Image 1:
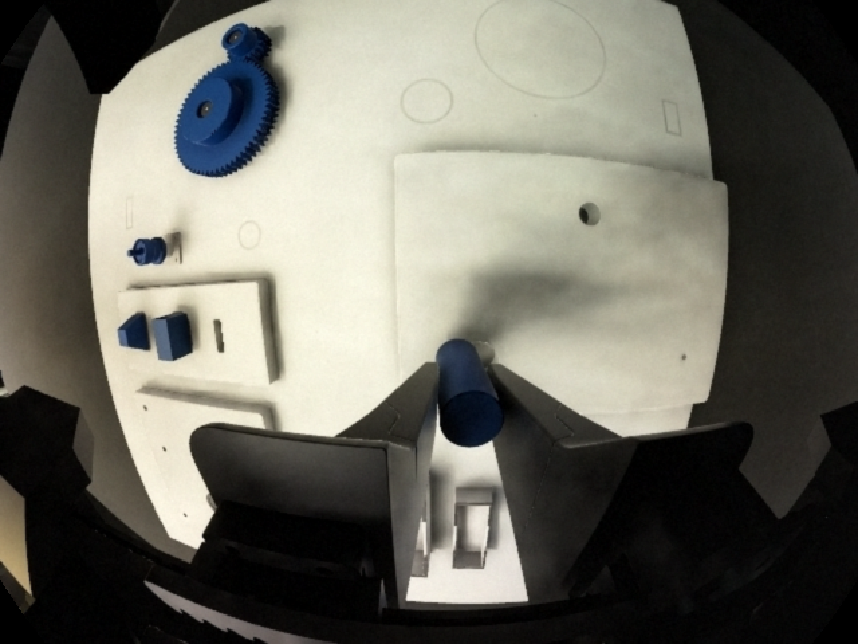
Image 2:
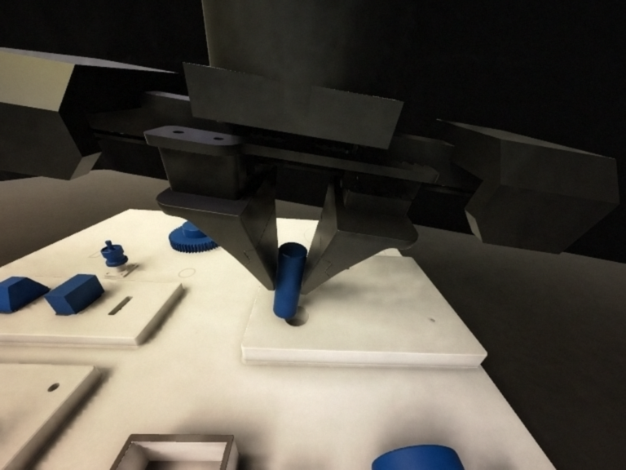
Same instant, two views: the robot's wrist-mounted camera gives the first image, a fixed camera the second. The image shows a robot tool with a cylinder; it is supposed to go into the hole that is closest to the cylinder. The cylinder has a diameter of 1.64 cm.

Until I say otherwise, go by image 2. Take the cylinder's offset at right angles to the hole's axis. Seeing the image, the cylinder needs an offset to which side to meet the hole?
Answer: The right
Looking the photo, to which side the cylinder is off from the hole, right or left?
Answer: Left
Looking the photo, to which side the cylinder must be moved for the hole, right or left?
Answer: Right
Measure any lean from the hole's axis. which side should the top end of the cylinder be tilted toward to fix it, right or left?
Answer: left
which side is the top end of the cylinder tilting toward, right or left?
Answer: right
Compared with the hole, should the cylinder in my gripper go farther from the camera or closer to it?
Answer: It should go closer to the camera.
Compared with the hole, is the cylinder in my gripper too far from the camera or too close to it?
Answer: It's too far from the camera.
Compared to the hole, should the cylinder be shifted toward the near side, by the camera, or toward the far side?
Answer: Toward the near side, 3 mm.
